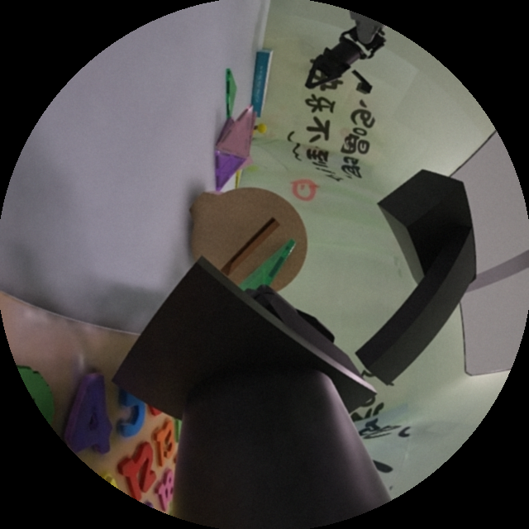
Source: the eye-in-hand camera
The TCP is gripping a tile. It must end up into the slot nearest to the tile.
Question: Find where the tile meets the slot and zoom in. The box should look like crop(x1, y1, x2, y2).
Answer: crop(190, 180, 340, 330)
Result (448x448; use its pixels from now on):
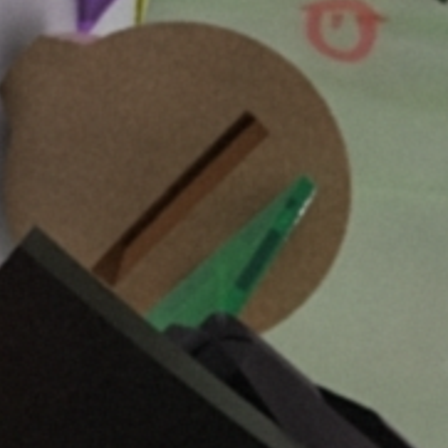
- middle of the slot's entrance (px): (175, 204)
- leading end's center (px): (225, 254)
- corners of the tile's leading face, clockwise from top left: (144, 314), (302, 174), (314, 186), (156, 324)
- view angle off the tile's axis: 26 degrees
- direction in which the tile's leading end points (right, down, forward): [0.01, -0.43, 0.90]
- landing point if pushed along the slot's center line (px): (223, 238)
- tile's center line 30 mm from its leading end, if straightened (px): (228, 299)

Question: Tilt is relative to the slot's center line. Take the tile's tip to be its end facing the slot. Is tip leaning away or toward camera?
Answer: toward

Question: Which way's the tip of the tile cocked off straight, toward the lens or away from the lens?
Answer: Toward

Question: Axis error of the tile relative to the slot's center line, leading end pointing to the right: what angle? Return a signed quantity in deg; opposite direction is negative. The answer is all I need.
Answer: 2

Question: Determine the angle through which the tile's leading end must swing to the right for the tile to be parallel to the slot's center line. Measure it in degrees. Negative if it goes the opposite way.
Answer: -2

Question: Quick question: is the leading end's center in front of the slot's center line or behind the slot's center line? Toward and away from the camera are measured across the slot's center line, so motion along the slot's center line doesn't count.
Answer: behind
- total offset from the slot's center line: 20.2 mm
